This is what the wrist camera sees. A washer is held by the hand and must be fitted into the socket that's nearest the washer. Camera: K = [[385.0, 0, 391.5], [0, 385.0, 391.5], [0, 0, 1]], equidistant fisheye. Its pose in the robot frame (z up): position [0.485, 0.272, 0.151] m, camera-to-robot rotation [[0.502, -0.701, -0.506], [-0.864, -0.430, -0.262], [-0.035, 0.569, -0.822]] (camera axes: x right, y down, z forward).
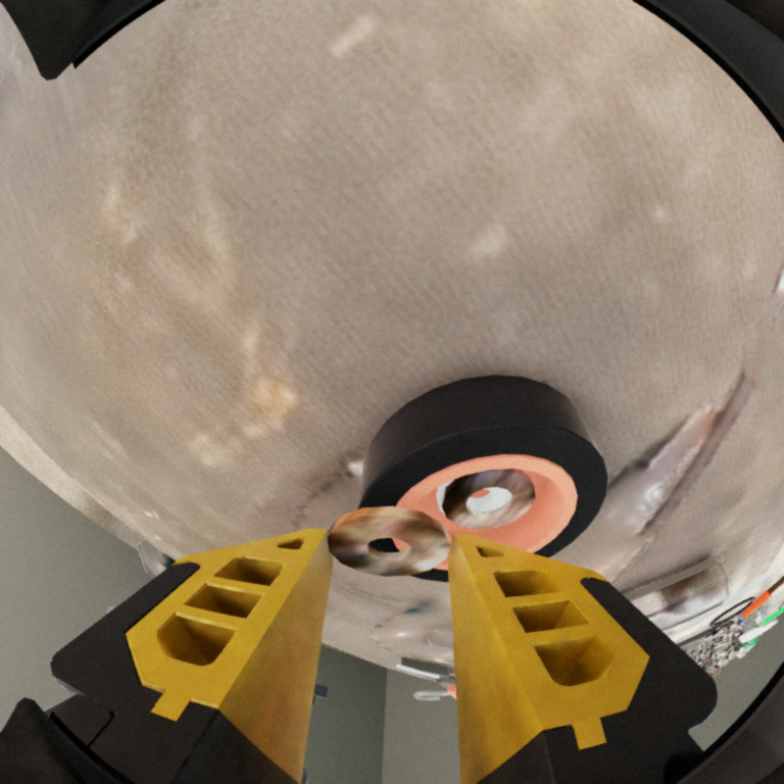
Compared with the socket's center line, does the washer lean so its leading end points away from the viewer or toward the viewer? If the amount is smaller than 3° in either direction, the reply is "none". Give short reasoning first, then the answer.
If it were straight, the washer would be seen about 57° from end-on
It's seen about 58° from end-on
Its back end leans 58 - 57 = 1° away from the viewer, so its leading end points toward the viewer
Final answer: none

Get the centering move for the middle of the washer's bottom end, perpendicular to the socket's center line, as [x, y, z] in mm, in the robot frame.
[9.6, -24.0, 0.0]

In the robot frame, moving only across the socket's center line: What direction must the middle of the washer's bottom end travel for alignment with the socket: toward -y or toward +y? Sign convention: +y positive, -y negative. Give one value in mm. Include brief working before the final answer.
Move to the right ≈ 24.9 mm, along [0.60, -0.80, 0.00]
Move away from the viewer ≈ 6.8 mm, along [-0.80, -0.60, 0.00]
y: 24.9 × -0.8 + 6.8 × -0.6 = -24.0 mm
Final answer: -24.0

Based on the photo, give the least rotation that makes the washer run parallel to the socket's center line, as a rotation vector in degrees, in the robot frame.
[-1, 1, 0]

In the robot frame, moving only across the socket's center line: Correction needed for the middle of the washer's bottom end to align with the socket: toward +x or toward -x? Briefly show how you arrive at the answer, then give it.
Move to the right ≈ 24.9 mm, along [0.60, -0.80, 0.00]
Move away from the viewer ≈ 6.8 mm, along [-0.80, -0.60, 0.00]
x: 24.9 × 0.6 + 6.8 × -0.8 = 9.5 mm
Final answer: +x

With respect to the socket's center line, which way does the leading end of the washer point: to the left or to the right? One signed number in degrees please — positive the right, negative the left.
0

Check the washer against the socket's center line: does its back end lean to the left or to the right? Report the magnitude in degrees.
0°

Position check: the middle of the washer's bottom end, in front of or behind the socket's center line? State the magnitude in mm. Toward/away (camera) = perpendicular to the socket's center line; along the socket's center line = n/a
6.8 mm in front
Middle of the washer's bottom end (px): (388, 541)
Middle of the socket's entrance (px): (484, 525)
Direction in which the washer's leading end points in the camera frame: [0.03, -0.58, 0.81]
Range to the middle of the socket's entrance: 10.7 cm
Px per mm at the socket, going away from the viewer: 2.1
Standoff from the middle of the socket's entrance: 7.8 mm
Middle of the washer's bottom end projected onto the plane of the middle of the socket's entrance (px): (390, 516)
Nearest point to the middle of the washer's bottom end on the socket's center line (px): (488, 549)
